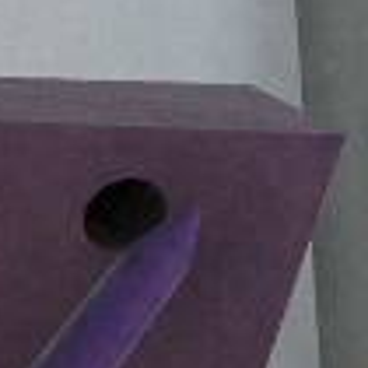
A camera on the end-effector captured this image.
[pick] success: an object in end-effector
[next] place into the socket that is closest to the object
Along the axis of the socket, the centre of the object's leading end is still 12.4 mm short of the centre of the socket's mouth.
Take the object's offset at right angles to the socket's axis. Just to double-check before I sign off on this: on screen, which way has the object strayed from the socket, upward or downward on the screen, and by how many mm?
Upward, 3.2 mm

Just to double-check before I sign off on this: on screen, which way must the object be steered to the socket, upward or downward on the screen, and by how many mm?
Downward, 3.2 mm

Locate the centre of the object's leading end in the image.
[192, 212]

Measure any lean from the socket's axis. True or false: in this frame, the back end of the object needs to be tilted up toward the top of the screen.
True

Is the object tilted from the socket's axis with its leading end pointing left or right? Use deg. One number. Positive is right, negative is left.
23

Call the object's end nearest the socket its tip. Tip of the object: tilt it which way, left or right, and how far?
23° to the left

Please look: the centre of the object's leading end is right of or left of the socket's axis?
Right

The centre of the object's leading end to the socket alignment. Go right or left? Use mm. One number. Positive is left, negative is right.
3.2

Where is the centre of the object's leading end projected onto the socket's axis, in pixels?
[148, 240]

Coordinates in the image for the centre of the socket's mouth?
[124, 215]

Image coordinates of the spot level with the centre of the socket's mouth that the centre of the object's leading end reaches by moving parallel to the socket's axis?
[165, 188]

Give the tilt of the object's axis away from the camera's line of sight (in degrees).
25 degrees
